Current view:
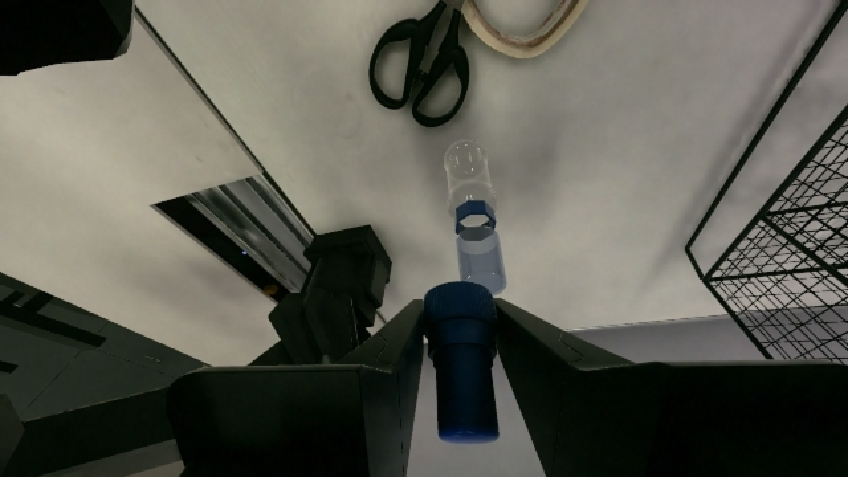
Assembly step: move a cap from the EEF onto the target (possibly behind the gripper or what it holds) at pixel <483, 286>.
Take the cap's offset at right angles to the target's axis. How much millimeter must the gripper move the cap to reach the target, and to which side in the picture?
12 mm to the right
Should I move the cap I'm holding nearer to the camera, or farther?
I should move it farther.
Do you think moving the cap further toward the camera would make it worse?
Yes
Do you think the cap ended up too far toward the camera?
Yes
